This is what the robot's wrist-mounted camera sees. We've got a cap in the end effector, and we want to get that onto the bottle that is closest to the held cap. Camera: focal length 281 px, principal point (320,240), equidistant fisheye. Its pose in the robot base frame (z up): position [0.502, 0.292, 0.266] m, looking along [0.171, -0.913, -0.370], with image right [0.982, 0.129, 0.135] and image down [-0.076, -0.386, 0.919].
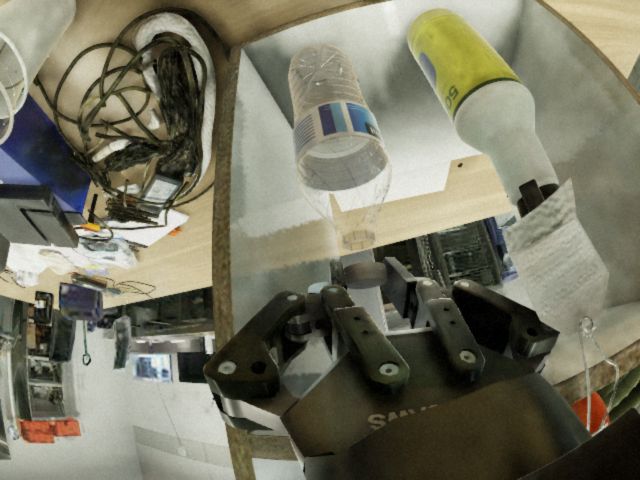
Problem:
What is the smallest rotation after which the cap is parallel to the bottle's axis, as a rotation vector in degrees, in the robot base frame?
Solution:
[1, 4, 0]
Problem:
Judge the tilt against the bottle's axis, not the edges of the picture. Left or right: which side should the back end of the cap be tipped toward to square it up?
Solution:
Right
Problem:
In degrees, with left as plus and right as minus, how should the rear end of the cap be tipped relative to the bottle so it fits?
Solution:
-4°
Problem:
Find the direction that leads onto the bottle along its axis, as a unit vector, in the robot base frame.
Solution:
[0.00, 0.00, -1.00]
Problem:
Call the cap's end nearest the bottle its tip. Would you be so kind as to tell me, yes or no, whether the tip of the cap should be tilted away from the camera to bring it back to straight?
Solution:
No
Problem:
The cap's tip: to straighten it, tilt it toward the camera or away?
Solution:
Toward, by 2°.
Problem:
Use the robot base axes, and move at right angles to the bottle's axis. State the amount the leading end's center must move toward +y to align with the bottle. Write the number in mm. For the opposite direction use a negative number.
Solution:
0
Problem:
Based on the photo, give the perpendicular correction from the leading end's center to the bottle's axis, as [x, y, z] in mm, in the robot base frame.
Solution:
[0.2, -0.4, 0.0]
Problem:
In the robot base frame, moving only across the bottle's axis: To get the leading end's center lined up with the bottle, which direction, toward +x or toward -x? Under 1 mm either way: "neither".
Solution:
neither
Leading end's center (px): (363,268)
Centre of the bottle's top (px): (359,245)
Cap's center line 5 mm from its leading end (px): (364,277)
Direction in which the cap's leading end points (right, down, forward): [-0.07, -0.92, 0.40]
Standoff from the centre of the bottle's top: 15 mm
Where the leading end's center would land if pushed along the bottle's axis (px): (359,244)
